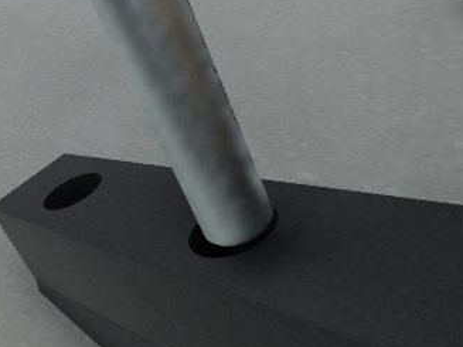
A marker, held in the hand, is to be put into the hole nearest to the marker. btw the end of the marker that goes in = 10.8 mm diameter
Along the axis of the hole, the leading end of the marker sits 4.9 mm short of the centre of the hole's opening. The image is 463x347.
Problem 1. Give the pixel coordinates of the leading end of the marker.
(240, 226)
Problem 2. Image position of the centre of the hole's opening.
(232, 227)
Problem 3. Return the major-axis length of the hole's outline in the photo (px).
94
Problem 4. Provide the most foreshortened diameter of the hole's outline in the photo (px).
49
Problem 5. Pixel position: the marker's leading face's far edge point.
(233, 210)
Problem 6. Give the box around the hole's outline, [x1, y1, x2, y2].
[188, 200, 278, 258]
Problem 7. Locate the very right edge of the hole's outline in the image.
(276, 210)
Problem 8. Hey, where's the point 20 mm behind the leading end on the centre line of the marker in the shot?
(188, 110)
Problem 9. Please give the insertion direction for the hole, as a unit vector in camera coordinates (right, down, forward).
[0.39, 0.79, 0.48]
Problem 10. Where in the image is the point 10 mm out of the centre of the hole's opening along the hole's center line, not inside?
(212, 178)
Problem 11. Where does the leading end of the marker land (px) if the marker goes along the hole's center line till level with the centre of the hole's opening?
(250, 252)
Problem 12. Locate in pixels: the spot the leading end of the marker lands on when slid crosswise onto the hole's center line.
(222, 204)
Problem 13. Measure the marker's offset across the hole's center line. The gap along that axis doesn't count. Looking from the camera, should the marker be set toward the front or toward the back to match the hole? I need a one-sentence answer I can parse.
It should be set toward the back.
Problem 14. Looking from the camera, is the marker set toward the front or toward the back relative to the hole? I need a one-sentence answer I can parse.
It is set toward the front.
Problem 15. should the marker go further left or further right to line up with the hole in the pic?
further left
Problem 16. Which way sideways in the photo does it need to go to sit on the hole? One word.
left
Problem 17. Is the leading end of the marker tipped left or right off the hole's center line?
Right
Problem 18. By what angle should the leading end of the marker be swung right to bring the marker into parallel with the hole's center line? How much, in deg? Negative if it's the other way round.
-2
